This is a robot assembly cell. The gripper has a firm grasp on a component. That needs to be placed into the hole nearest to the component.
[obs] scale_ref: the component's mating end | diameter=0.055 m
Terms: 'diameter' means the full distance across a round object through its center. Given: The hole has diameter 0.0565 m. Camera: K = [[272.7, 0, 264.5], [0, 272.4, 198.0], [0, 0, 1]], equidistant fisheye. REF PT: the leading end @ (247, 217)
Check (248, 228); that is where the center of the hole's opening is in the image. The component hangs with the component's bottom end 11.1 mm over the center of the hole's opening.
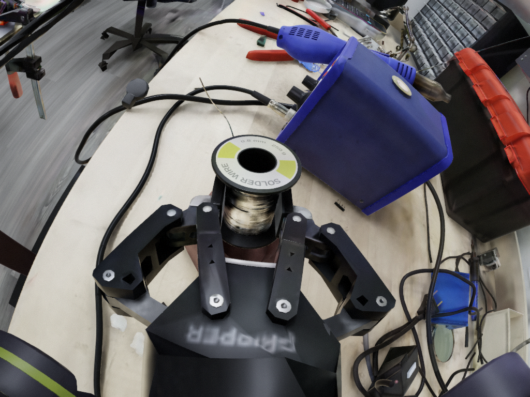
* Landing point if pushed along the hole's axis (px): (242, 222)

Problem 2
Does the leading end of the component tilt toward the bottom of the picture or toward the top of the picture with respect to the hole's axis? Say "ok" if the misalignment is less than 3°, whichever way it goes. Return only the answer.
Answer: Down

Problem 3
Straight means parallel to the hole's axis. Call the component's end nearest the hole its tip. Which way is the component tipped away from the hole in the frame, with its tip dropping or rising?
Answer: dropping

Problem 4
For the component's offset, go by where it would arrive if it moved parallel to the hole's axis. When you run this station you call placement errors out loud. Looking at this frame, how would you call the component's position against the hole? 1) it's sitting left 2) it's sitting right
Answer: 1

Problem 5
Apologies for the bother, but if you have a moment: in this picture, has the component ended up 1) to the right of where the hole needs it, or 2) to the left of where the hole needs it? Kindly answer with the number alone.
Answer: 2
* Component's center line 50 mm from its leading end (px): (256, 165)

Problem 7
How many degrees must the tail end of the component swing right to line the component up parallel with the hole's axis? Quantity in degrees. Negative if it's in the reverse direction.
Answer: 14

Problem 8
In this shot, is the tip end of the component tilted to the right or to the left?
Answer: It's tilted to the right.

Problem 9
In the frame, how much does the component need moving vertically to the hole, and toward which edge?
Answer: 3.6 mm, toward the bottom edge

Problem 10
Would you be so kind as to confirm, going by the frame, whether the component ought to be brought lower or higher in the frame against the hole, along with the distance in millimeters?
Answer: Lower, 3.6 mm
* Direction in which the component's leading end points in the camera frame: [-0.15, 0.68, 0.71]
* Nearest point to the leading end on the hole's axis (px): (253, 223)
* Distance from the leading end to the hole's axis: 6.1 mm
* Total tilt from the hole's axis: 22°
